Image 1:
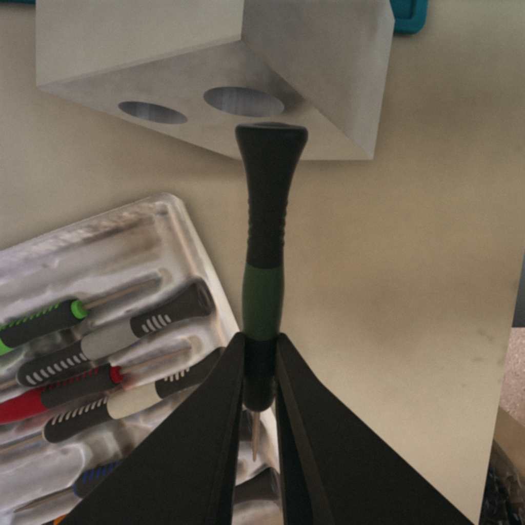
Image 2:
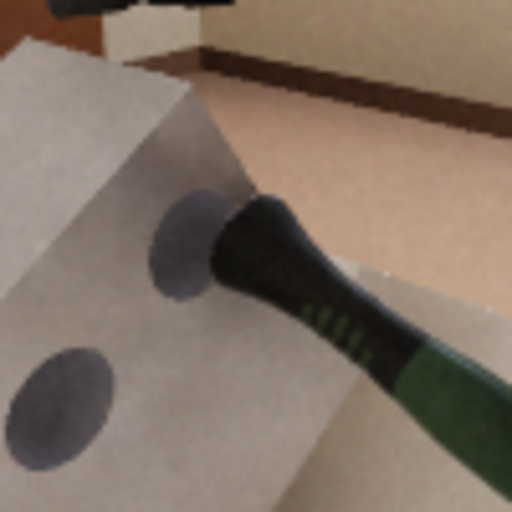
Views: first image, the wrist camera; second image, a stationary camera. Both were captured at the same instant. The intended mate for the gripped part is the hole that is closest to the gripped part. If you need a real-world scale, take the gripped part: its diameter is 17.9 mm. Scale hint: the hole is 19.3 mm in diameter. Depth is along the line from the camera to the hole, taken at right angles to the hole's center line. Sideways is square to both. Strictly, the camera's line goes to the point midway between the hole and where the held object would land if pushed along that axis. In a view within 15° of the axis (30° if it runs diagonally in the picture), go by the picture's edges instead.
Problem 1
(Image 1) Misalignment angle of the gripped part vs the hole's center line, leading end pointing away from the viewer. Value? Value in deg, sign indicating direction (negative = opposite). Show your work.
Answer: If it were straight, the gripped part would be seen about 74° from end-on
It's seen about 93° from end-on
Its rear end leans 93 - 74 = 19° away from the viewer, so its leading end points toward the viewer
=> -19
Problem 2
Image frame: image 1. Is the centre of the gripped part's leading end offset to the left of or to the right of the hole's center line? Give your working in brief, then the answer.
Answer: Leading end at (272, 121), hole at (244, 103)
Gap along the axis ≈ 3.5 mm
Pushed straight in, it lands at (273, 106)
Its miss has a component of 29.7 px to the right
Scale that way ≈ 4.2 px/mm
Offset = 29.7 / 4.2 = 7.1 mm
=> Right
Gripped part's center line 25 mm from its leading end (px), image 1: (267, 220)
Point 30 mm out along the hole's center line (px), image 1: (232, 228)
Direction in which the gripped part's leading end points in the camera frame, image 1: [0.04, -0.88, -0.46]
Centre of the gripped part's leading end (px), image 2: (239, 233)
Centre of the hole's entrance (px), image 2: (194, 245)
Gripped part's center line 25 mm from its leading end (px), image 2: (352, 320)
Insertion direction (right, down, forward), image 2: [-0.73, -0.19, 0.66]
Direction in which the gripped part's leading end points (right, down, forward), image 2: [-0.73, -0.48, 0.48]
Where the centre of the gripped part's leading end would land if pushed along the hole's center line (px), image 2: (225, 227)
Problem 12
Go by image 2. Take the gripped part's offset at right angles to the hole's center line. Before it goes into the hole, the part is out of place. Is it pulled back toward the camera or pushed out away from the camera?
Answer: Pushed out
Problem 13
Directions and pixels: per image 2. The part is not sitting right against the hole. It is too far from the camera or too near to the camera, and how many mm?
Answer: Too far from the camera, by 5.3 mm.
